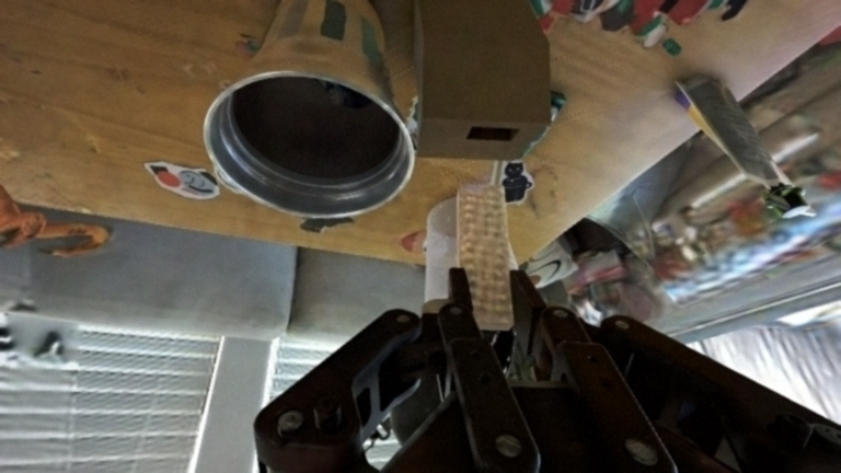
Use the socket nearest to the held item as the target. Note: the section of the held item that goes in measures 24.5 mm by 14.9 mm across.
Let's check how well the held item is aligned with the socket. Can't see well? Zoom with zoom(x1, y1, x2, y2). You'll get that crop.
zoom(300, 60, 600, 360)
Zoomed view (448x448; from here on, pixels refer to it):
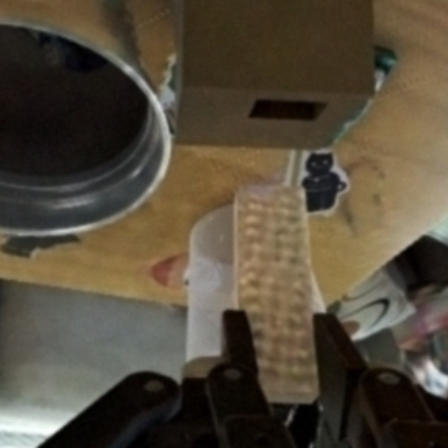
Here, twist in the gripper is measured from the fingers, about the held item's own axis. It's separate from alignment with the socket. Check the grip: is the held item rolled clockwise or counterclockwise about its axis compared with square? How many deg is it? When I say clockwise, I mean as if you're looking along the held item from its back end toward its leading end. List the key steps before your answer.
Across its leading end, its midline runs from (235, 195) to (301, 197)
Square in the fingers, that would run from (235, 195) to (300, 197)
So it's rolled about 1° counterclockwise
So: 1° counterclockwise
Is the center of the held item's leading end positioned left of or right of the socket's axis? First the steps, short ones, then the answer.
Leading end at (268, 196), socket at (287, 110)
Gap along the axis ≈ 32.8 mm
Pushed straight in, it lands at (268, 112)
Its miss has a component of 19.1 px left
Scale that way ≈ 2.69 px/mm
Offset = 19.1 / 2.69 = 7.1 mm
So: left
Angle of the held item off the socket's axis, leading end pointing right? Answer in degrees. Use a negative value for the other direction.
-2
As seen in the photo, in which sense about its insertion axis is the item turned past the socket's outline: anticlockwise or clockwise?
anticlockwise
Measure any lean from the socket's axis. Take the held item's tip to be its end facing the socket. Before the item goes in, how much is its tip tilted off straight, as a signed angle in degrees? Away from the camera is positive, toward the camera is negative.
+20°
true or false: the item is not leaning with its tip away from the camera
false
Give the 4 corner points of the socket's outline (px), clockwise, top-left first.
(256, 99), (329, 102), (314, 120), (247, 117)
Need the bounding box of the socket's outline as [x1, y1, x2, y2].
[247, 99, 329, 120]
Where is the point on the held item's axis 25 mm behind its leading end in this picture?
(270, 255)
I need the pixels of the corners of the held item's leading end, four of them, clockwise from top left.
(237, 184), (304, 185), (297, 207), (233, 206)
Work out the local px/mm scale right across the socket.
2.7
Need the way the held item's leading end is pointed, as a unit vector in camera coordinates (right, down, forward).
[0.04, -0.89, 0.45]
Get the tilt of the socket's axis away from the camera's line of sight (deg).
67
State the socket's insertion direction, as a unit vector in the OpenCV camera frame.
[0.02, -0.99, 0.12]
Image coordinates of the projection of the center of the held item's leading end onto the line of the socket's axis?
(287, 195)
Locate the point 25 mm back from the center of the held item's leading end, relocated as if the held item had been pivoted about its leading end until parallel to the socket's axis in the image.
(268, 262)
